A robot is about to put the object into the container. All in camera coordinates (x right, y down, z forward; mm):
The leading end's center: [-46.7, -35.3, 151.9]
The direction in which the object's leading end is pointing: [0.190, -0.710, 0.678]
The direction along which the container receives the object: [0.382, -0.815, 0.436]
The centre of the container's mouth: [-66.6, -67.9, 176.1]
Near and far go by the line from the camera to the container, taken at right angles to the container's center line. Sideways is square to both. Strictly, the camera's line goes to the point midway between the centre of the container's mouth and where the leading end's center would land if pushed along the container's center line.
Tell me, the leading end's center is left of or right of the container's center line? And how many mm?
22.2 mm right

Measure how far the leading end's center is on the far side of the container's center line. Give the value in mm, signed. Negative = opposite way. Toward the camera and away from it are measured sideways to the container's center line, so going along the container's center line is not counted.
-26.0

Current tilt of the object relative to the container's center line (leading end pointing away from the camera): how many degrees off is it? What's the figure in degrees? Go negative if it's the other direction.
19
